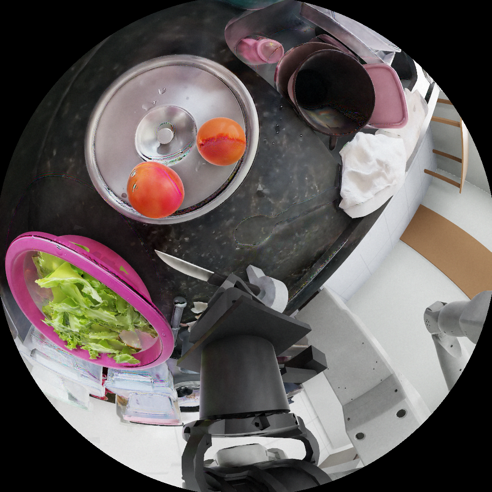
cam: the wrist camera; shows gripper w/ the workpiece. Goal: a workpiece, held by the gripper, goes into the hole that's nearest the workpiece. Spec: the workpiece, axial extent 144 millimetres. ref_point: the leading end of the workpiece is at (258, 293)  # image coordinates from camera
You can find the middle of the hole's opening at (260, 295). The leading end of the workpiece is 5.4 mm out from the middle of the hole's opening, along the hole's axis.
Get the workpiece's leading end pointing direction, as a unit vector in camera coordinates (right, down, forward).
[0.74, 0.39, 0.54]

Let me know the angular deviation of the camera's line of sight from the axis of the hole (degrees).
49.8

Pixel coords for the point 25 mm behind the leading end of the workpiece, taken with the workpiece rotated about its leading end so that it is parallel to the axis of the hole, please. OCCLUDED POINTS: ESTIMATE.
(243, 288)

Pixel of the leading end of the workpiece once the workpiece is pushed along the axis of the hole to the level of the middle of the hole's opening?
(261, 293)

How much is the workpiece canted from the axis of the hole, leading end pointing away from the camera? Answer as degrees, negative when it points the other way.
+3.6

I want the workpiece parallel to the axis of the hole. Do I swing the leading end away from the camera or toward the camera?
Toward
